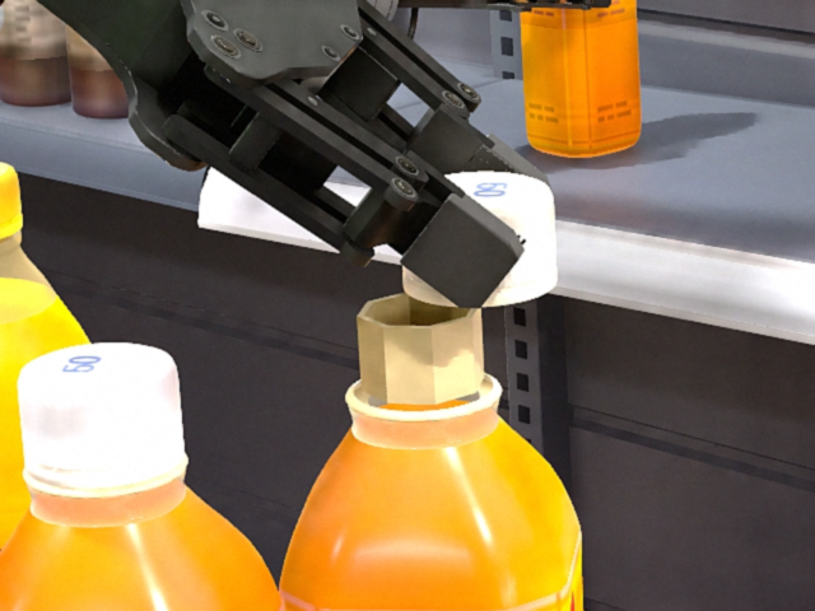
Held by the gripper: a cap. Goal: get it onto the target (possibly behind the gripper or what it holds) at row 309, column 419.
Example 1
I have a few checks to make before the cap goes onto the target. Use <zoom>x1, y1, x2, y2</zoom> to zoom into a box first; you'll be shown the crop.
<zoom>260, 90, 620, 450</zoom>
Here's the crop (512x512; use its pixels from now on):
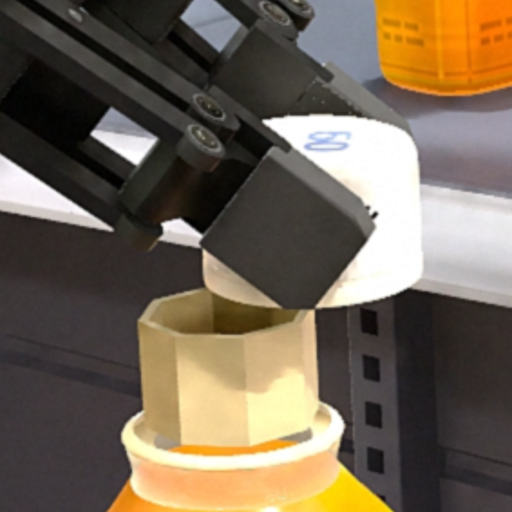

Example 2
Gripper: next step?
Move the cap 13 mm left and 2 mm farther from the camera. Then push it straight on.

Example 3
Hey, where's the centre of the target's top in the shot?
[226, 311]

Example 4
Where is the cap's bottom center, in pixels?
[313, 275]

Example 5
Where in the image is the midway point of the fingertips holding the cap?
[369, 226]

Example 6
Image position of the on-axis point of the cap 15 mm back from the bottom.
[308, 178]

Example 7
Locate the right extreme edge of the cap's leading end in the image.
[422, 270]

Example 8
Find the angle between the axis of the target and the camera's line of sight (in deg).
72.4

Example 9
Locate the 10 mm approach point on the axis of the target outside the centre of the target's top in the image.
[222, 247]

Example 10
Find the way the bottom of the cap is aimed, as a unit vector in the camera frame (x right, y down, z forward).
[0.05, 0.95, 0.31]

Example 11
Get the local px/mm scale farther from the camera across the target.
2.0

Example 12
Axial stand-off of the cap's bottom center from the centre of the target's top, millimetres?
6 mm

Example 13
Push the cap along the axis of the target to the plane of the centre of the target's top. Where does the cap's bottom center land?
[314, 311]

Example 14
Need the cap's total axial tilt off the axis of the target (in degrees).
0.9
